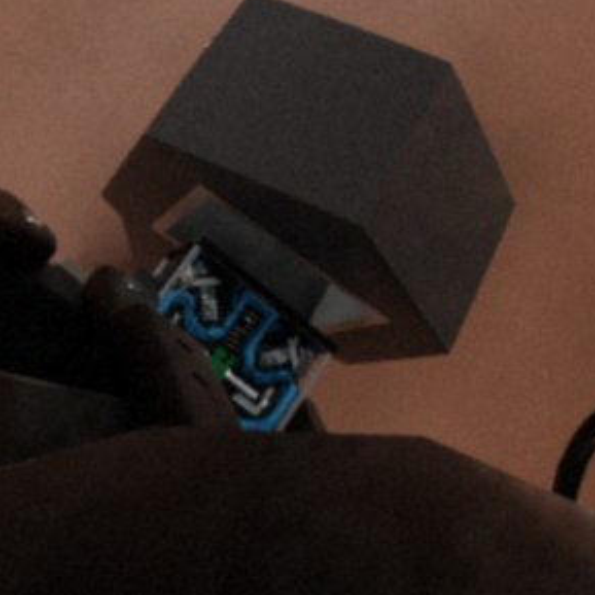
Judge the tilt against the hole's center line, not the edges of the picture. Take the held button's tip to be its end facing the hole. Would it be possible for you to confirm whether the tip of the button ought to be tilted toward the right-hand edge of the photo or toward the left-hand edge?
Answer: It ought to be tilted toward the left-hand edge.

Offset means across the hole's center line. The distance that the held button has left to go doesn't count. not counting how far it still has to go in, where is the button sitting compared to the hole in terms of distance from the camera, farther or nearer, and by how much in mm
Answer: farther, 3.1 mm

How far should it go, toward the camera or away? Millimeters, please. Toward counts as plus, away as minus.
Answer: +3.1 mm

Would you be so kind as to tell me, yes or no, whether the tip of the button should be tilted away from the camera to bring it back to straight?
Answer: Yes
